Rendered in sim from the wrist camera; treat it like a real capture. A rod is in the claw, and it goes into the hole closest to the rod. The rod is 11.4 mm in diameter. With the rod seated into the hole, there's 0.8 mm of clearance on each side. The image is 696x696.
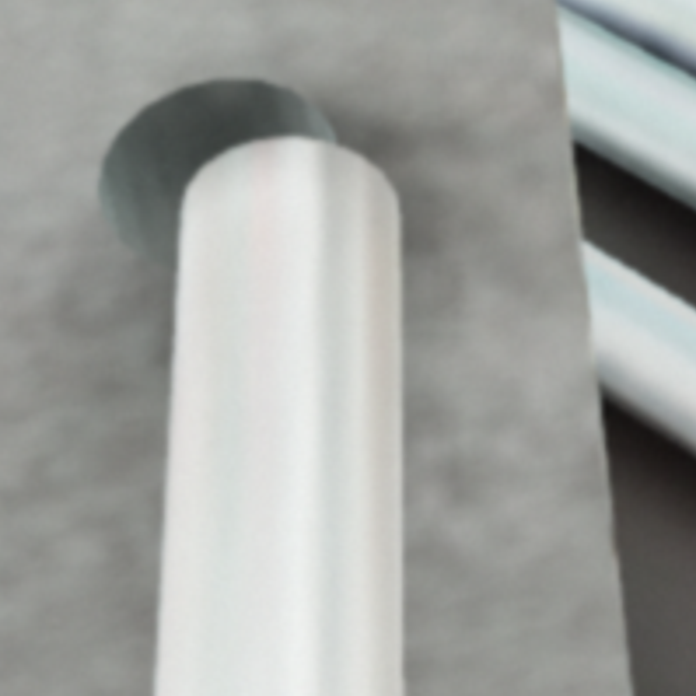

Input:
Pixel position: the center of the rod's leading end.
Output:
[290, 213]
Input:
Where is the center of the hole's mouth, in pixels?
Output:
[218, 176]
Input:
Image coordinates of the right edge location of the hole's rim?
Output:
[337, 142]
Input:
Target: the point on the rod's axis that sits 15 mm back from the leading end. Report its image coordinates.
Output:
[284, 427]
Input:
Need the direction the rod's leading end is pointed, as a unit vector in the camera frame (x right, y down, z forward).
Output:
[0.11, -0.73, 0.68]
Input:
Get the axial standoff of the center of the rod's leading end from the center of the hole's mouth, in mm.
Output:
3.7
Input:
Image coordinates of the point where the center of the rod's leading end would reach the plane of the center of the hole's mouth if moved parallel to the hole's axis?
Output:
[277, 170]
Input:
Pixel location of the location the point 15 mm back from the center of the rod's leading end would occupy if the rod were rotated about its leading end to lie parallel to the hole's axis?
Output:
[347, 399]
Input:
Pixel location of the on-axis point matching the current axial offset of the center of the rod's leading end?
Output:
[231, 219]
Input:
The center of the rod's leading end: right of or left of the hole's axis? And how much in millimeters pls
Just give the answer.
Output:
3.1 mm right
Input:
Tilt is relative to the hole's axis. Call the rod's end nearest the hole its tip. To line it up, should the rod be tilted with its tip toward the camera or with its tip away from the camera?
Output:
Tilt it 4° with its tip away from the camera.
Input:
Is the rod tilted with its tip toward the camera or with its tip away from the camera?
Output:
It's tilted 4° with its tip toward the camera.
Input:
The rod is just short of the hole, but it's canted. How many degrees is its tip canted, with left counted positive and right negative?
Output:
-13°
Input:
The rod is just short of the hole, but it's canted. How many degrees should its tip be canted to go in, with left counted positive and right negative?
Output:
+13°
